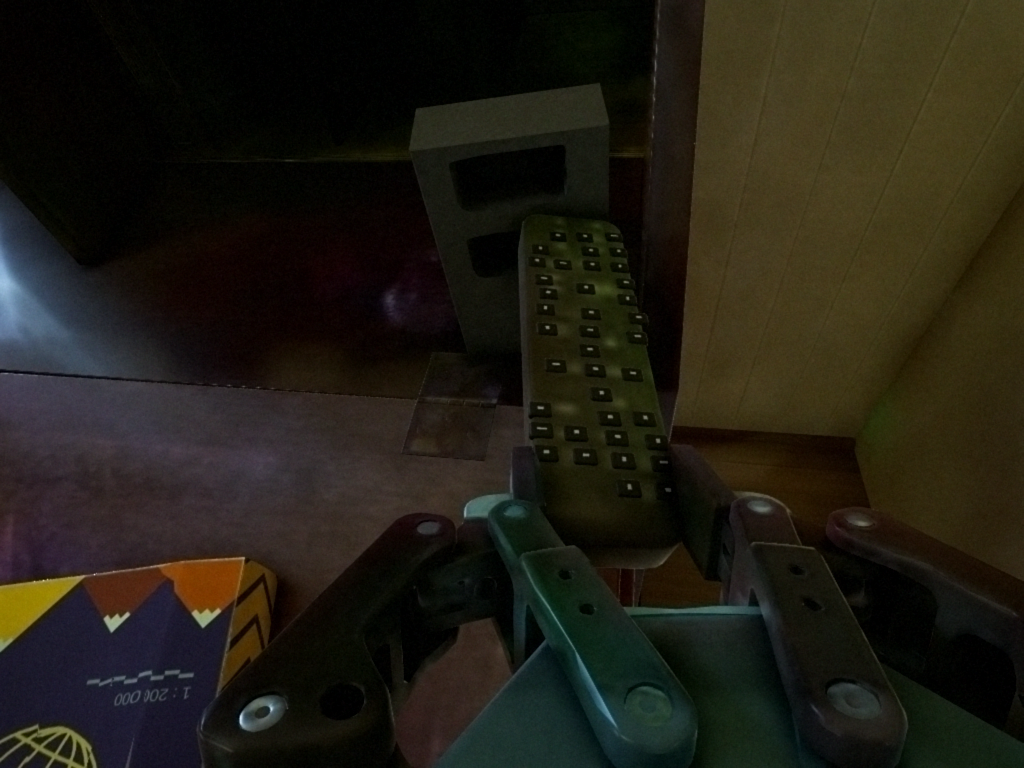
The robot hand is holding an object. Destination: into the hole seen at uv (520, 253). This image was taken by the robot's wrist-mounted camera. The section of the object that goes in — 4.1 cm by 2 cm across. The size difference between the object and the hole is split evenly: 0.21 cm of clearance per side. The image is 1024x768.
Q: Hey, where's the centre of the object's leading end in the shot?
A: (566, 233)

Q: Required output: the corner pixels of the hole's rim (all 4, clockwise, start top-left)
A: (465, 236), (570, 224), (572, 268), (475, 279)

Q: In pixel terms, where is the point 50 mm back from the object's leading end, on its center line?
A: (577, 316)

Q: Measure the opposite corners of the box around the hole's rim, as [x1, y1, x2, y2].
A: [465, 224, 572, 279]

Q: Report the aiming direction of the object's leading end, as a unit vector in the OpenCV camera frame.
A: [-0.02, -0.78, 0.63]

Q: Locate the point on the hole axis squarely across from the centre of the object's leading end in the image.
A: (520, 256)

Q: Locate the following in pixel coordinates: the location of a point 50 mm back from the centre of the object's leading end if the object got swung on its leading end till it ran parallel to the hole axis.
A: (577, 317)

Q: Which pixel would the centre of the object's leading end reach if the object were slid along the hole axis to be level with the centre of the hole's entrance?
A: (566, 230)

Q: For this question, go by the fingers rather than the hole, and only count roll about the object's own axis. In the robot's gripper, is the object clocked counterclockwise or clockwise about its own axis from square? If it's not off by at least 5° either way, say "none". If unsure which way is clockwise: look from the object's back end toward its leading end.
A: Clockwise

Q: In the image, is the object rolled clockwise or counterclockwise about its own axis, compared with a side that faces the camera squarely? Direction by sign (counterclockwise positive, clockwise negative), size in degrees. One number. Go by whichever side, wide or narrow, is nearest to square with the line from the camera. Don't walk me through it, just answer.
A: -18

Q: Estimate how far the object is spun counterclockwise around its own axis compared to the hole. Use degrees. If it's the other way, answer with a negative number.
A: -15

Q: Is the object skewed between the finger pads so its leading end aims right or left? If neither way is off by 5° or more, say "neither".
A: neither

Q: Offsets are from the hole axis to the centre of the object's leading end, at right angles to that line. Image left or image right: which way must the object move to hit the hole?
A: Image left

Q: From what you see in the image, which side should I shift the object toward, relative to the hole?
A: The left

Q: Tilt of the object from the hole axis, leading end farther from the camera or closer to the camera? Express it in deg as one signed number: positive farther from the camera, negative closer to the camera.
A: 1

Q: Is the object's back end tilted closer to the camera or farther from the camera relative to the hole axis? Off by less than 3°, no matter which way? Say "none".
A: none

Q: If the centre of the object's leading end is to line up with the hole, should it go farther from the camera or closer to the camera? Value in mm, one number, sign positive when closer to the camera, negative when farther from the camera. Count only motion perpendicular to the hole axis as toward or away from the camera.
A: -9.5

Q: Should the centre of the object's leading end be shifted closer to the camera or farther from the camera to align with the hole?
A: Farther
